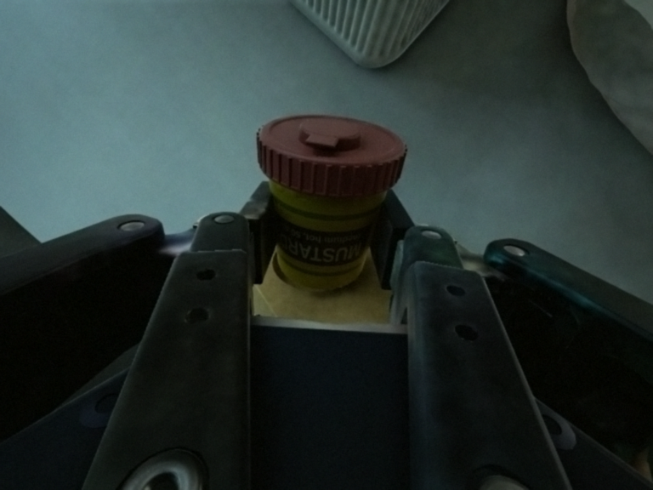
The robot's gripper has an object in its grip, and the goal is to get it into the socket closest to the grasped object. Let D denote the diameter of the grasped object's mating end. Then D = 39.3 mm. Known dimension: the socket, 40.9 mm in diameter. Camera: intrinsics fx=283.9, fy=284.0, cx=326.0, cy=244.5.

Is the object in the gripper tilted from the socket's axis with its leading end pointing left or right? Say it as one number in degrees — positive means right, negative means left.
-1.2

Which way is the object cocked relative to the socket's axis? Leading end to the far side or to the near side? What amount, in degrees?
3.1° to the far side

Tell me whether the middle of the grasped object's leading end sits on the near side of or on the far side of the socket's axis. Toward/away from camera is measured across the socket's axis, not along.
near side

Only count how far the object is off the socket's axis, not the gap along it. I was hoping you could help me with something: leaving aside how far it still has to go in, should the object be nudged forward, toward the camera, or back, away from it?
back

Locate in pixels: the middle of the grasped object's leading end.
(320, 259)

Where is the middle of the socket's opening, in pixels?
(316, 261)

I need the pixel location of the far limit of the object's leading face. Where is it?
(322, 234)

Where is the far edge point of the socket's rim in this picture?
(317, 237)

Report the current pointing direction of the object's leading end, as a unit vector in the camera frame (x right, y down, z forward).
[-0.09, 0.78, 0.62]

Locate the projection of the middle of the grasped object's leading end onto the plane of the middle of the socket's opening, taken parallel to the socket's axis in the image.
(319, 270)
